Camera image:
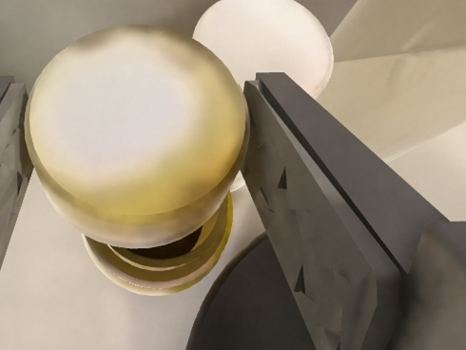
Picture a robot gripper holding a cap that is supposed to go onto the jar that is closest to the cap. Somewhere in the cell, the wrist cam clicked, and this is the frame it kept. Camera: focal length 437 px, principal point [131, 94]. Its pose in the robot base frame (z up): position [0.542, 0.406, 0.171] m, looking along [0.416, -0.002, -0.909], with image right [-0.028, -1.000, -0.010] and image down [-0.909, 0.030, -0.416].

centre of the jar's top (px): [158, 194]
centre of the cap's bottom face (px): [135, 149]
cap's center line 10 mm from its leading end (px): [136, 122]
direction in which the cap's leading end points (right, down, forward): [-0.01, 0.51, 0.86]

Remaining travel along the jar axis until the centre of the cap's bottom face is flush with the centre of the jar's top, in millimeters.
Unclear when looking along the axis: about 10 to 21 mm. A side view would settle it.
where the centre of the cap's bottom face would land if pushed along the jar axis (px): [135, 172]

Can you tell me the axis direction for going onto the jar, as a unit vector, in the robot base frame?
[0.00, 0.00, -1.00]

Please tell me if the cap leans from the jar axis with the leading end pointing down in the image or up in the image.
down

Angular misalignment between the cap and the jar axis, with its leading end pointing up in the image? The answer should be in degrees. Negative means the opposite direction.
-6

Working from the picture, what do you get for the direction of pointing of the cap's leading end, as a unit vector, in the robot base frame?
[-0.10, 0.02, -0.99]

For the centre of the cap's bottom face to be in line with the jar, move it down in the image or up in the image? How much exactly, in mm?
4 mm down

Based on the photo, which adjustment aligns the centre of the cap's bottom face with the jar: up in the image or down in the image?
down

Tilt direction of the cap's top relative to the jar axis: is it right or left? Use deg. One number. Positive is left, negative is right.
-1

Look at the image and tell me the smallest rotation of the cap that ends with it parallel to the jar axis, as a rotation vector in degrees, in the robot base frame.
[-1, -6, 0]

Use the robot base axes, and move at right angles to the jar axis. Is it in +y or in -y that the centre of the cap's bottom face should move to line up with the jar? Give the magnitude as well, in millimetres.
4 mm -y

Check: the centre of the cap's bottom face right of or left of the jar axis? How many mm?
4 mm left
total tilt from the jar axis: 6°
